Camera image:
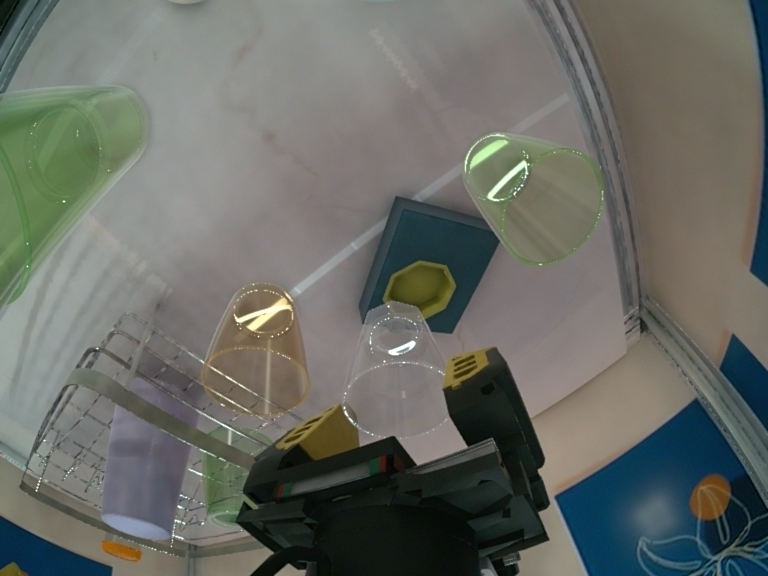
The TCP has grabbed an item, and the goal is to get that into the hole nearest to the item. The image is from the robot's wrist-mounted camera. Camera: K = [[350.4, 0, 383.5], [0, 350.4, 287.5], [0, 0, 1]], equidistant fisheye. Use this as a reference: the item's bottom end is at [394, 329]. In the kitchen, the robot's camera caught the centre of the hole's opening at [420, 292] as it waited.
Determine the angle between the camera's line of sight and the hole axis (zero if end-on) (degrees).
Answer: 40°

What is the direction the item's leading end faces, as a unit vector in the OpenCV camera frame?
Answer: [-0.02, -0.47, 0.88]

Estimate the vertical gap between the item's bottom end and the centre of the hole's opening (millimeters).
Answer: 28 mm

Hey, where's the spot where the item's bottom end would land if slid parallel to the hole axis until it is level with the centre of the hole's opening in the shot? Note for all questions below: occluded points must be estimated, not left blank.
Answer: [387, 304]

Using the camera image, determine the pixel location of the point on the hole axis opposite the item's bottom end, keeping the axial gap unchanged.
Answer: [430, 316]

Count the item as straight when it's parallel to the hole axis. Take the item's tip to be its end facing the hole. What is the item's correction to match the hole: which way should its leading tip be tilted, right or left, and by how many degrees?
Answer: Left, 7 degrees

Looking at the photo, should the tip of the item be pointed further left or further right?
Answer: It should be pointed further left.

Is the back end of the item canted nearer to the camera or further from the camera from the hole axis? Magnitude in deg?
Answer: Nearer, 11°

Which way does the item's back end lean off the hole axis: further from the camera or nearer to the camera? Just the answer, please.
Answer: Nearer

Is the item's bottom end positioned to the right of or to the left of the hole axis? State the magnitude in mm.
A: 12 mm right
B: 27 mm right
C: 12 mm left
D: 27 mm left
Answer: D

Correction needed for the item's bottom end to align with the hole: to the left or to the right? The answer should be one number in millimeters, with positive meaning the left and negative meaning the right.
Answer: -27
